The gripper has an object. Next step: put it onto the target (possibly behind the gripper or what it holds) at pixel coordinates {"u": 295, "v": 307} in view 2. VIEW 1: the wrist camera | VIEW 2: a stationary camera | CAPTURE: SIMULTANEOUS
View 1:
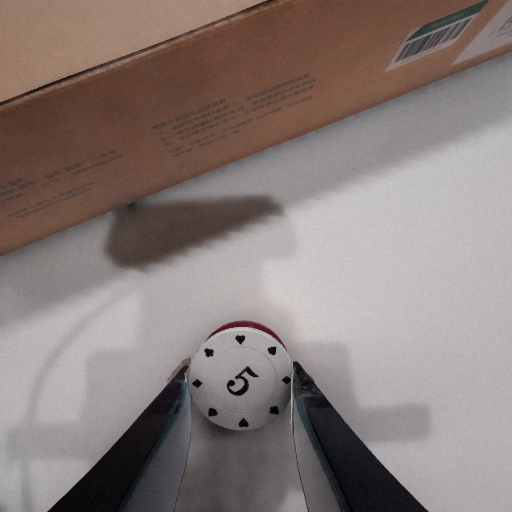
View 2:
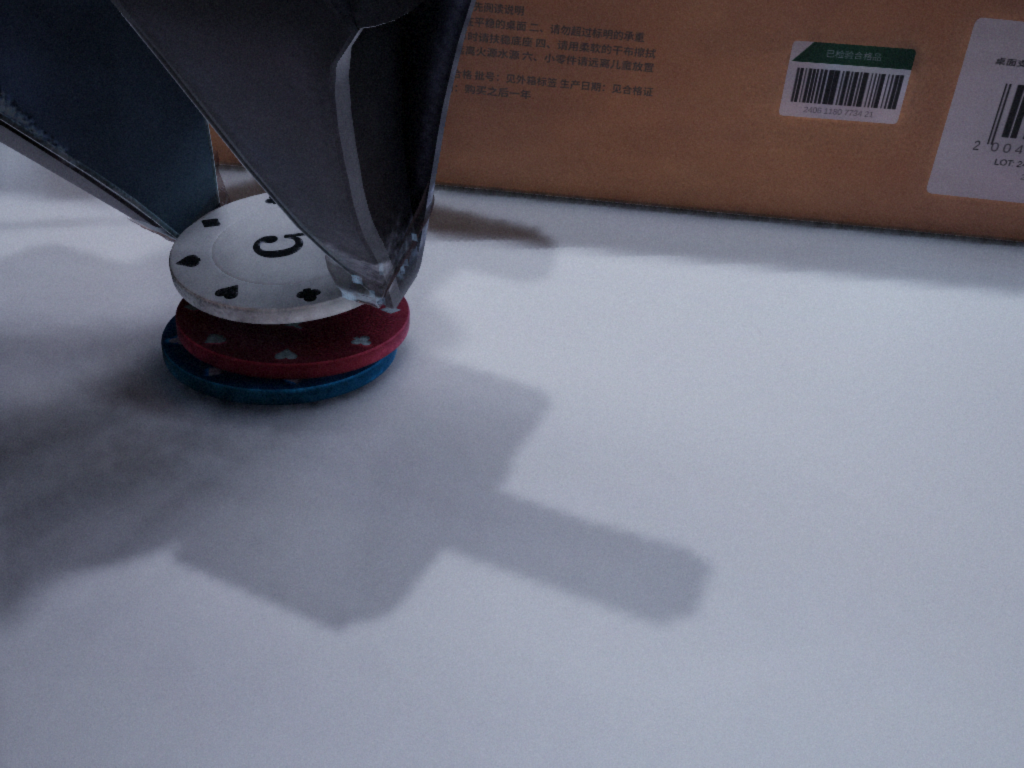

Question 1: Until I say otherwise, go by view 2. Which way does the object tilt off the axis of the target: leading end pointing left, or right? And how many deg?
right, 6°
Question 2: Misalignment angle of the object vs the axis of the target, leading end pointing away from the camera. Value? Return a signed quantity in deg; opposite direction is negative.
7
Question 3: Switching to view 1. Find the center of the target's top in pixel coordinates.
[243, 369]
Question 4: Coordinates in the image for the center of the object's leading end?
[242, 376]
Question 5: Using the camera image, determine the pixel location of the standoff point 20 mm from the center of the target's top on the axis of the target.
[241, 390]
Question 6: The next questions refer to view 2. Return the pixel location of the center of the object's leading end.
[293, 258]
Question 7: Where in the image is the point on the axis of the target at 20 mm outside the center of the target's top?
[290, 195]
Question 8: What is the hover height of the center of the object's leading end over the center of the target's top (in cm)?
0.89 cm
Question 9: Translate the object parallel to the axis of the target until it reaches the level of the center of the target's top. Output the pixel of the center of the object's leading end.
[295, 306]
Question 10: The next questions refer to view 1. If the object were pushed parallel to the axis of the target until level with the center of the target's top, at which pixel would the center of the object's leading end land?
[242, 368]
